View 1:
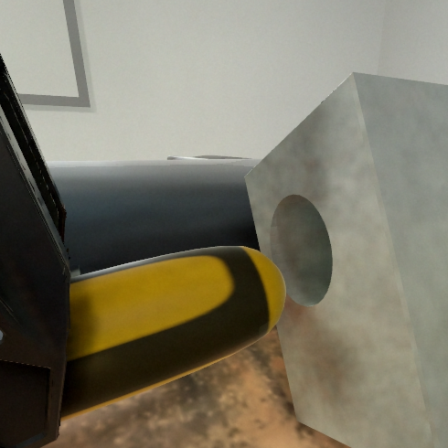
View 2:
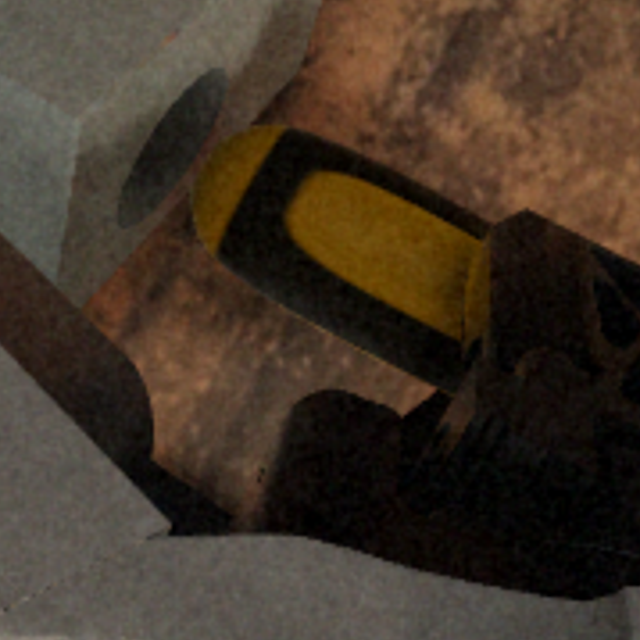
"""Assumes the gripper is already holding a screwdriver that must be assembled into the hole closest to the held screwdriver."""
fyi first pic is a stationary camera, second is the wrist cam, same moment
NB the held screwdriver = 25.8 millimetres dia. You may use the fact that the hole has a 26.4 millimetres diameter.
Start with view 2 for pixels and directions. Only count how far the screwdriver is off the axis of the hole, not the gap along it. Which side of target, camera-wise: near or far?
Far.
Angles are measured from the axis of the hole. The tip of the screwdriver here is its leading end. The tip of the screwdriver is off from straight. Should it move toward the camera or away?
away
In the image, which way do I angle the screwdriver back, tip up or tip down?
Tip up
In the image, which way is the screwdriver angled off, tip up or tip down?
Tip down
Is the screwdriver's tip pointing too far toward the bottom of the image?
Yes
